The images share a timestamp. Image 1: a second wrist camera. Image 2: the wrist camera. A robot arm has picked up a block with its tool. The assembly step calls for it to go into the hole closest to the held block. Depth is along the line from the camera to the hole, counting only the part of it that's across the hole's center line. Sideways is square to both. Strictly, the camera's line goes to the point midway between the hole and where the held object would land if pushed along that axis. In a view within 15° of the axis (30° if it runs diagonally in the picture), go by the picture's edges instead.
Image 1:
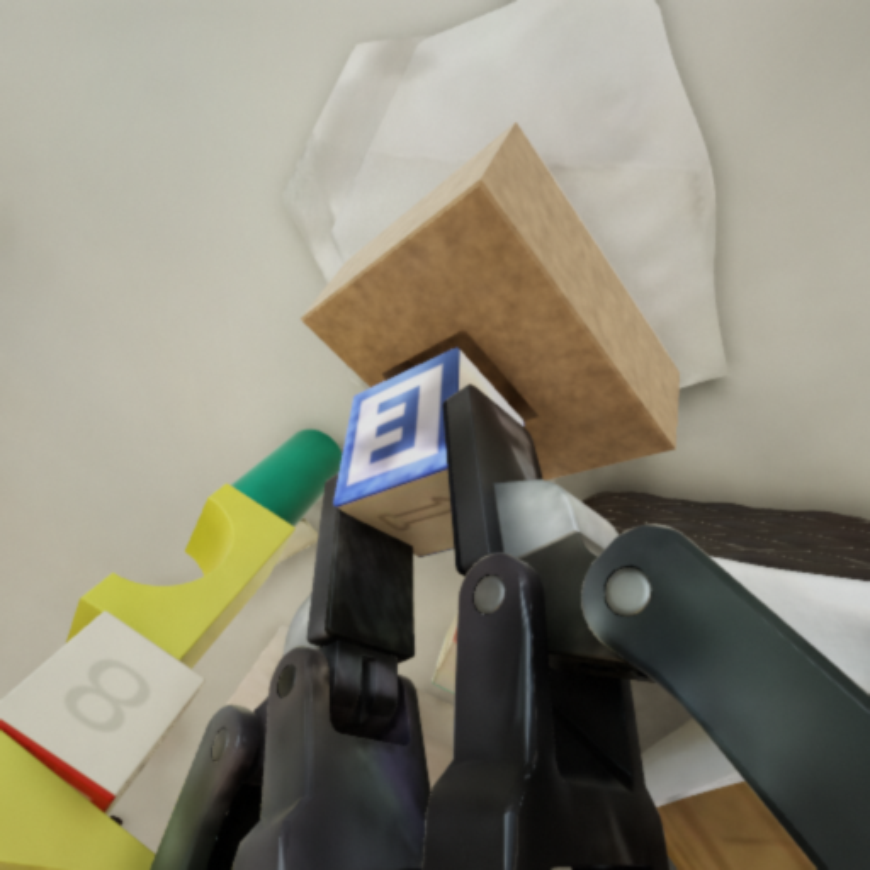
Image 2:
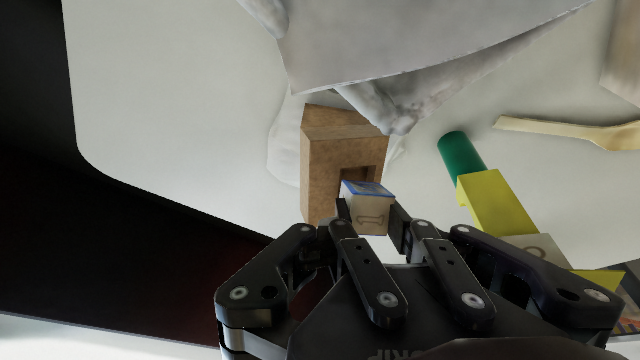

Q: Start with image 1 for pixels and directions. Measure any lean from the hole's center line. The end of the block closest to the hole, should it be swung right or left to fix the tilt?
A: It should be swung right.
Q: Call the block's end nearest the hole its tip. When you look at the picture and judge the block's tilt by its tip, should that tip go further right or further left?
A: The tip should go further right.
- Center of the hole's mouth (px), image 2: [356, 183]
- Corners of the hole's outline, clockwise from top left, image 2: [340, 168], [376, 164], [370, 197], [336, 202]
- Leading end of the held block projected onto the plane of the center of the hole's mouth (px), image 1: [455, 373]
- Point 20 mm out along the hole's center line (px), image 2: [367, 197]
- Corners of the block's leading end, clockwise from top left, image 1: [352, 395], [457, 344], [524, 420], [426, 456]
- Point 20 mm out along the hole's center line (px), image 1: [433, 450]
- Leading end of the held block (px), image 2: [357, 199]
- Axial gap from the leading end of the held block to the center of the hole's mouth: 12.6 mm
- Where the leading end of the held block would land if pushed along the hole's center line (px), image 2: [350, 190]
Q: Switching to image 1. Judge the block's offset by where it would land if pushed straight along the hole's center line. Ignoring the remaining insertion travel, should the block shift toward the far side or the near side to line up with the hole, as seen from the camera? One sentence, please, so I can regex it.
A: It should shift toward the far side.
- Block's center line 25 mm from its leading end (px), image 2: [367, 212]
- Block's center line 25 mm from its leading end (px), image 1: [434, 498]
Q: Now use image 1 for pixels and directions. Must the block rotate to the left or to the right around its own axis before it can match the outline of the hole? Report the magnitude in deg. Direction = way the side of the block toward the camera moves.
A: Left, 8°
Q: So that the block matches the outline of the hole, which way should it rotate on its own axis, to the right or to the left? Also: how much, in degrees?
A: Left, 8°
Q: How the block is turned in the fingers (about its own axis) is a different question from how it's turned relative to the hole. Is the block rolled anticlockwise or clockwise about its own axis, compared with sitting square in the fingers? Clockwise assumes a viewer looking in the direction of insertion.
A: Clockwise
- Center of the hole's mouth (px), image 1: [457, 394]
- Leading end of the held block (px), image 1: [440, 407]
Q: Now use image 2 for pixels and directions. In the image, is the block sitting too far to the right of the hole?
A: No
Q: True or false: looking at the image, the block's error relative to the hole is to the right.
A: False
